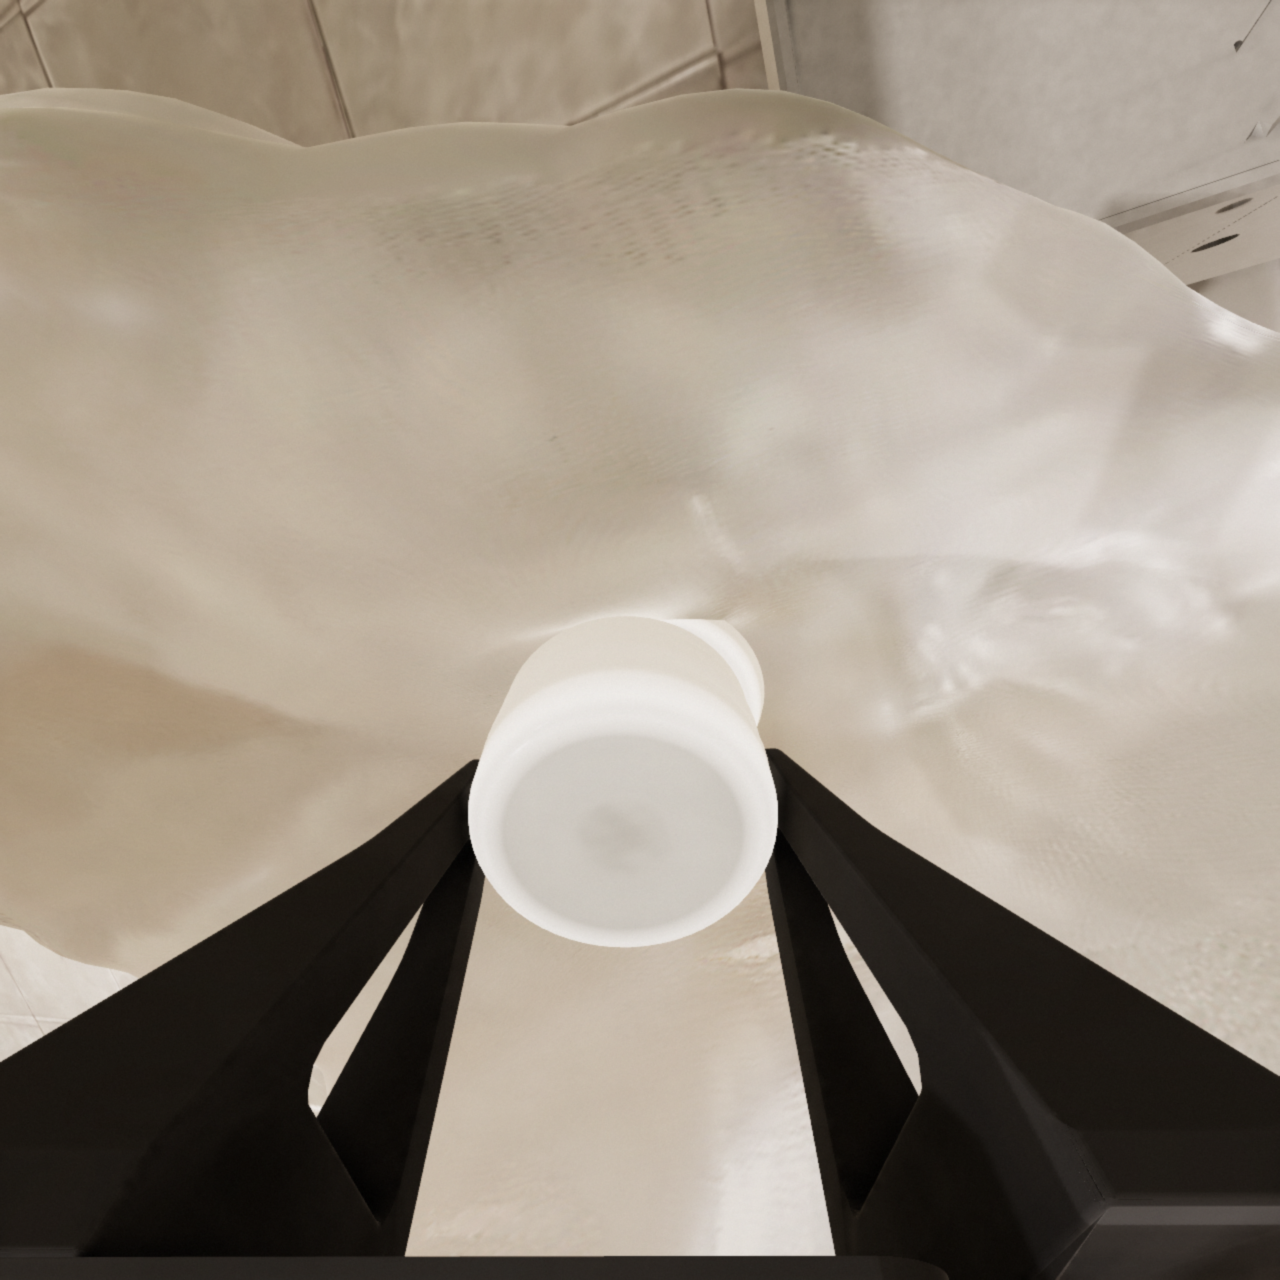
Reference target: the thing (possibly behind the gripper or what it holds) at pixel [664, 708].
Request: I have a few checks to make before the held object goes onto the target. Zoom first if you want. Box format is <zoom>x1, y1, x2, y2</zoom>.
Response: <zoom>390, 380, 940, 930</zoom>
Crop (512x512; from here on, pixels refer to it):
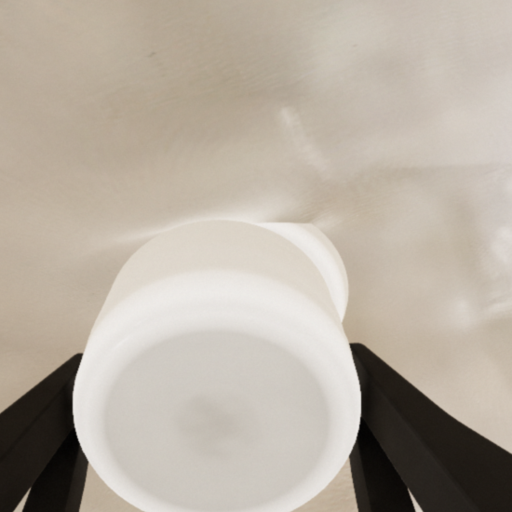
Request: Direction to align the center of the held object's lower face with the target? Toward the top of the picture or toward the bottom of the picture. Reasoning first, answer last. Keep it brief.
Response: Leading end at x=220, y=327, target at x=255, y=305
Gap along the axis ≈ 39.7 mm
Pushed straight on, it lands at x=259, y=273
Its miss has a component of 32.5 px toward the top of the picture
Scale that way ≈ 3.06 px/mm
Offset = 32.5 / 3.06 = 10.6 mm
So: down
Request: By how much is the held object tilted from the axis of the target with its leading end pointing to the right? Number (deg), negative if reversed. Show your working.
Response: Leading end at x=220, y=327
30 mm back along its center line: x=217, y=411
If it were straight, that would be at x=170, y=394
The difference has a component of 44.2 px to the right
At about 5.19 px/mm, that's 44.2 / 5.19 = 8.5 mm
Its tail end leans asin(8.5 / 30) = 16° that way, so its leading end points to the left
So: -16
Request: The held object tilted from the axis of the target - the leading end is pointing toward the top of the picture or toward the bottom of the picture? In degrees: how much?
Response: 6 degrees up
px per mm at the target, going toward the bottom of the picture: 3.0
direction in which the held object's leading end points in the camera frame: [0.00, -0.37, 0.93]
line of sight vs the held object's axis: 31 degrees
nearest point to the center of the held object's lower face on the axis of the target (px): x=215, y=367
